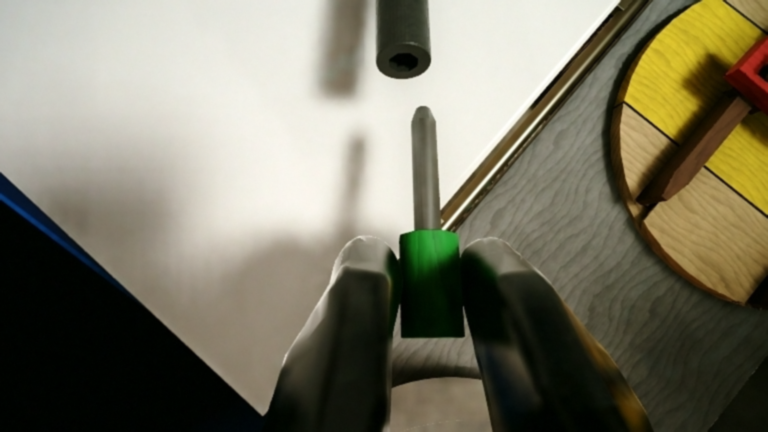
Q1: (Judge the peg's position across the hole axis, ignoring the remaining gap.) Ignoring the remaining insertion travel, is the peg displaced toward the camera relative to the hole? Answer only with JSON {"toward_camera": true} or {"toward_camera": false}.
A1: {"toward_camera": false}
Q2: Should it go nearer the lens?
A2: Yes
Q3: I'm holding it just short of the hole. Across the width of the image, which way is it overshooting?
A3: To the right.
